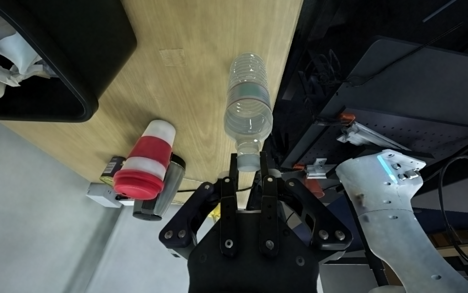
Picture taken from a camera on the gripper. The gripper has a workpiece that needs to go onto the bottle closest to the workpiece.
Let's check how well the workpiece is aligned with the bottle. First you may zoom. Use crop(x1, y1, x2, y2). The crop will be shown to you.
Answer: crop(200, 120, 300, 220)
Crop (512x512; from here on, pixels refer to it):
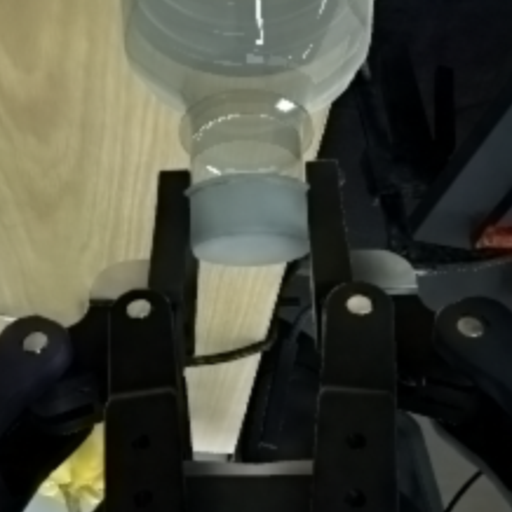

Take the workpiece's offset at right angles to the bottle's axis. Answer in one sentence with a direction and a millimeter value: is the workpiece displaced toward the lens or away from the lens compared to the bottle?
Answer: It is displaced 3.1 mm away from the lens.

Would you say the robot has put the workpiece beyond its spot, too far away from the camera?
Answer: Yes

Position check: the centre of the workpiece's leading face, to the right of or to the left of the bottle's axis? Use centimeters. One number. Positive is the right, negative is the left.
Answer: 0.04

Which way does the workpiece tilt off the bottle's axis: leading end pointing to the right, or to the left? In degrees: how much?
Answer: left, 2.0°

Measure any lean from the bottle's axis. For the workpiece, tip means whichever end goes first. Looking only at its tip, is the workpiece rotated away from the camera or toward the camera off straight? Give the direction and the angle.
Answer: Toward the camera, 13.1°

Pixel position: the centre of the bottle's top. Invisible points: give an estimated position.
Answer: (246, 148)

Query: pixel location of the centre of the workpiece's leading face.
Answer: (248, 197)

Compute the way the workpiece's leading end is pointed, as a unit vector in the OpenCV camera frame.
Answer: [0.00, -0.91, 0.42]

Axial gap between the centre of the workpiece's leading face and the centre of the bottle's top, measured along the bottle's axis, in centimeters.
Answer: 1.10 cm

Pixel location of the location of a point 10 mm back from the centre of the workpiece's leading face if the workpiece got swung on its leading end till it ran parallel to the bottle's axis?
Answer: (248, 236)

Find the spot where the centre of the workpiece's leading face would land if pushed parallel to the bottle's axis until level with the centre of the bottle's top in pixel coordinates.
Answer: (247, 156)
